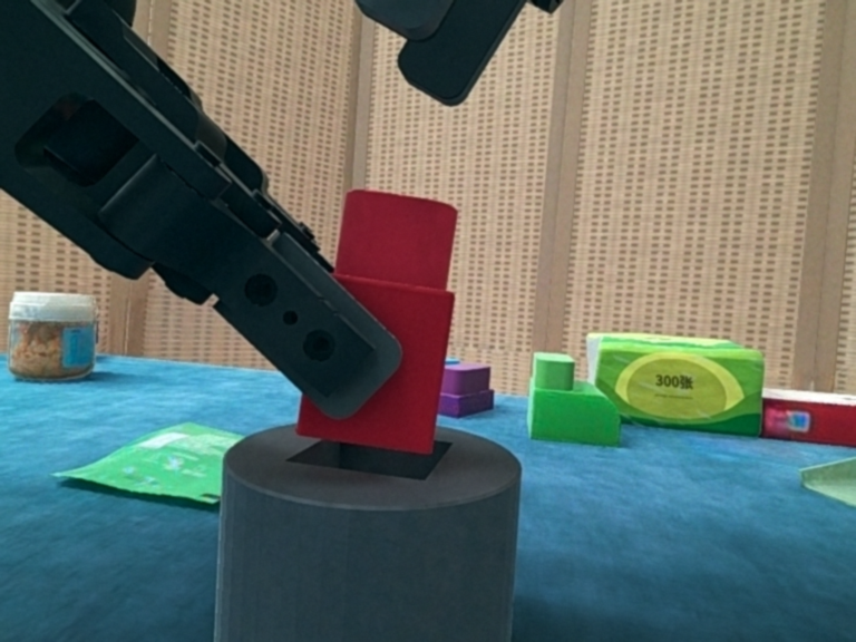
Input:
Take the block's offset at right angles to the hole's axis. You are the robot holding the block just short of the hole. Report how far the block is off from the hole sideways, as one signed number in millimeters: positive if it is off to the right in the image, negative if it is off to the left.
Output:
-2.0 mm
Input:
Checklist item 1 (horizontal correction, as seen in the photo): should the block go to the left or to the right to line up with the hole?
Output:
Right
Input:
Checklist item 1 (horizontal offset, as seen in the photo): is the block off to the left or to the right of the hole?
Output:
Left
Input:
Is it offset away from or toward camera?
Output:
Toward
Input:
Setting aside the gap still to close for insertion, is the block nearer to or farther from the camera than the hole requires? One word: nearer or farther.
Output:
nearer
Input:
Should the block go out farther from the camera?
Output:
Yes
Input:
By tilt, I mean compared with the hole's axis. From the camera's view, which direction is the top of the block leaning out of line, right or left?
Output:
Right
